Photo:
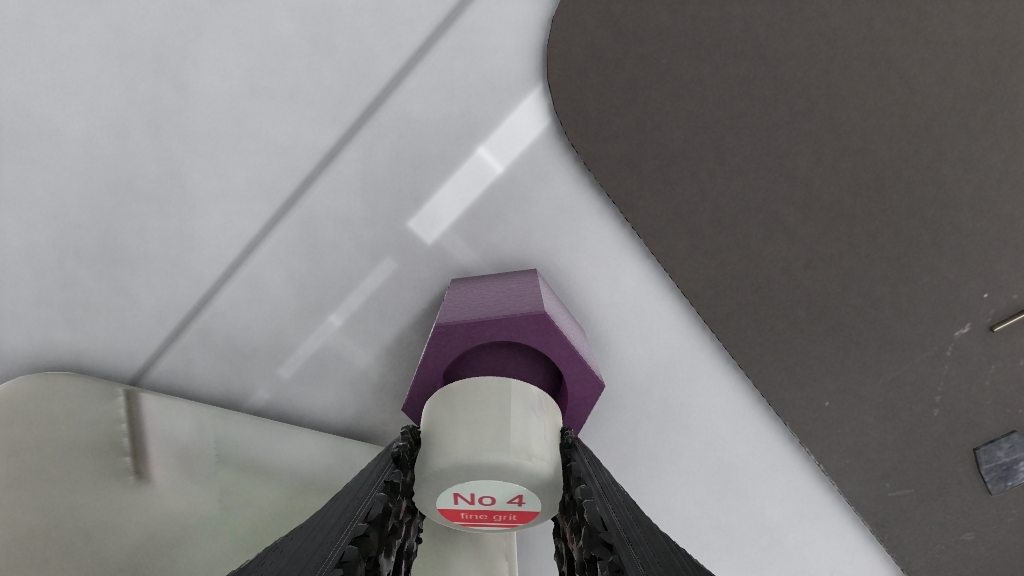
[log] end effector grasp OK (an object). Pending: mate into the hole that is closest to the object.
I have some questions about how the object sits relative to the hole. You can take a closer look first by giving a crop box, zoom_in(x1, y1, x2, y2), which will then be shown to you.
zoom_in(340, 230, 630, 520)
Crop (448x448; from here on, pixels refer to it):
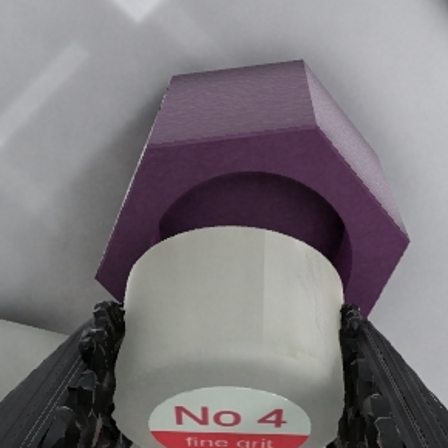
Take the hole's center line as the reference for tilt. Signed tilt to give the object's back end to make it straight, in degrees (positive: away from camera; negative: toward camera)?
-20°
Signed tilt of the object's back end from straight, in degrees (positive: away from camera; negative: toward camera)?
+20°
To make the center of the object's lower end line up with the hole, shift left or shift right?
right
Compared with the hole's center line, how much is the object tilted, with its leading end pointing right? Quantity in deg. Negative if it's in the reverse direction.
0
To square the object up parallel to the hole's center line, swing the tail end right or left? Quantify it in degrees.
0 deg
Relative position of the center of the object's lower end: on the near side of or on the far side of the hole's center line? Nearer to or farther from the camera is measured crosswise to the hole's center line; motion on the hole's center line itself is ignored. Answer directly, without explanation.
near side
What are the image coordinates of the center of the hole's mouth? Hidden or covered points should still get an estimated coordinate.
[251, 262]
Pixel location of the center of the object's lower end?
[235, 294]
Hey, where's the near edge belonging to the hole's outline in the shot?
[254, 171]
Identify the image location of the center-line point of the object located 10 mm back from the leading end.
[231, 360]
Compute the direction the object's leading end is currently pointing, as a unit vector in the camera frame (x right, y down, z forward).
[0.01, -0.63, 0.77]
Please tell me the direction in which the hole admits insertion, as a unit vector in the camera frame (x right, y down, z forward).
[-0.01, -0.34, 0.94]
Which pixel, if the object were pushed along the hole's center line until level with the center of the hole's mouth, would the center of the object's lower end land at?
[237, 247]
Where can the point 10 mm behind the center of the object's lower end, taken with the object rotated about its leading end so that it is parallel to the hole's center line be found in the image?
[232, 342]
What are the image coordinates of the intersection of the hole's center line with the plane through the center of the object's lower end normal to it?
[250, 311]
